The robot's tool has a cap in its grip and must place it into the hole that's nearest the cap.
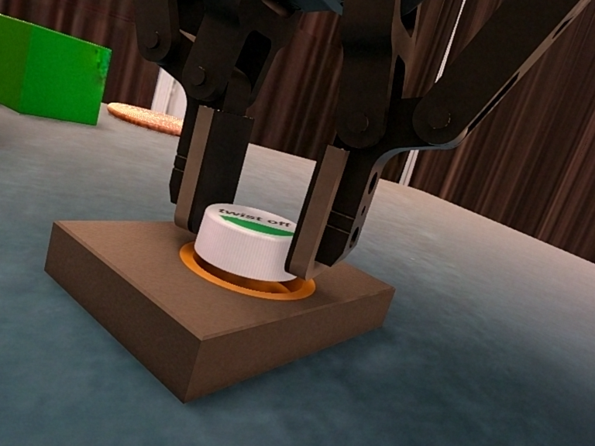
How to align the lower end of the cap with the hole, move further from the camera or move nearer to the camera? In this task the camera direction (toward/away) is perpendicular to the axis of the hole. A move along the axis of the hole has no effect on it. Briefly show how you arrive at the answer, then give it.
Bottom at [247, 258], hole at [249, 266]
Gap along the axis ≈ 3.2 mm
Pushed straight in, it lands at [245, 267]
Its miss has a component of 1.8 px nearer to the camera
Scale that way ≈ 1.08 px/mm
Offset = 1.8 / 1.08 = 1.7 mm
=> further
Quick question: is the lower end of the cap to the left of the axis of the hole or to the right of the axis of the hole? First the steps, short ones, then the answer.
Bottom at [247, 258], hole at [249, 266]
Gap along the axis ≈ 3.2 mm
Pushed straight in, it lands at [245, 267]
Its miss has a component of 3.9 px to the left
Scale that way ≈ 3.23 px/mm
Offset = 3.9 / 3.23 = 1.2 mm
=> left
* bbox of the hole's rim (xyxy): [192, 244, 303, 293]
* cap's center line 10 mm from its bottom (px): [256, 227]
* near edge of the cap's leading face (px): [242, 276]
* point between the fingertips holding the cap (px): [256, 228]
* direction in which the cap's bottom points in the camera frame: [-0.28, 0.93, 0.22]
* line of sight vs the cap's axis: 71 deg
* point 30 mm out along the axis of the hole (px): [276, 175]
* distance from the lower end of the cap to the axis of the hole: 2.1 mm
